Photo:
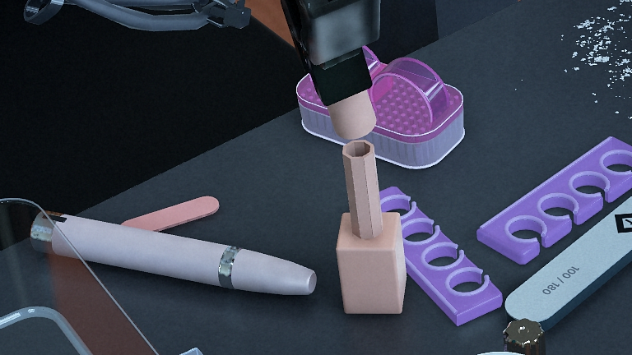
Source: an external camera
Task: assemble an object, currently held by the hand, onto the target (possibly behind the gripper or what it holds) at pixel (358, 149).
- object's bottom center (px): x=355, y=123
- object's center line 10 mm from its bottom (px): x=349, y=106
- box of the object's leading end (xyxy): [334, 108, 376, 139]
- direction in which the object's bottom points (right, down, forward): [0.24, 0.67, 0.70]
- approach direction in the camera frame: [0.11, 0.78, 0.61]
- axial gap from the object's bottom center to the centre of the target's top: 13.5 mm
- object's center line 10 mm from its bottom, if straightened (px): x=352, y=104
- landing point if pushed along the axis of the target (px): x=358, y=149
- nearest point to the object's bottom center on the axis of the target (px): x=354, y=123
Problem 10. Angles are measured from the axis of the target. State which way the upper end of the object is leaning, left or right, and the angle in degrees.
Left, 8 degrees
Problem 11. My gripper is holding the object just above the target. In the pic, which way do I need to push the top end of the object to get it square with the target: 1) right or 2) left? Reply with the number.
1
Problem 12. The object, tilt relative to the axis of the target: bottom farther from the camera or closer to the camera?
farther
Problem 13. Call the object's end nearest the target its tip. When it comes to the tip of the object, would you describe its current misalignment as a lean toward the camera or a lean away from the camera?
Away
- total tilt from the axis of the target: 11°
